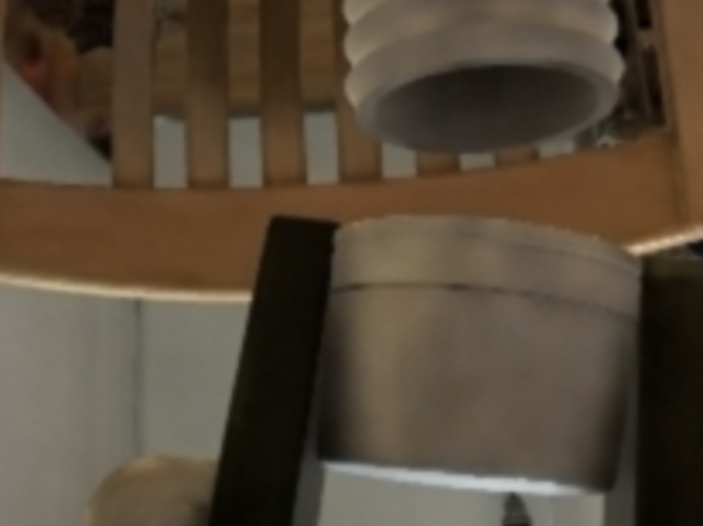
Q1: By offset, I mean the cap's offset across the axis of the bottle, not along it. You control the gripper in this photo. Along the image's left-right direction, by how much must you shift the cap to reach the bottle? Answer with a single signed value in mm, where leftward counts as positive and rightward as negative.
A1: -1.2 mm
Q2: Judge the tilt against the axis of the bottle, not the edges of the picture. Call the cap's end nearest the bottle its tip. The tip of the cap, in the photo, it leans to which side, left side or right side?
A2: right
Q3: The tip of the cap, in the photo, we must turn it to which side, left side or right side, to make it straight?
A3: left
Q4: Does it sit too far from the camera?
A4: Yes.
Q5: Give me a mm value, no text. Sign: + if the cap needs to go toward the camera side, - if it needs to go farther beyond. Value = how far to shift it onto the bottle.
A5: 14.2
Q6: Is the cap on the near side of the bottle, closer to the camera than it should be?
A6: No
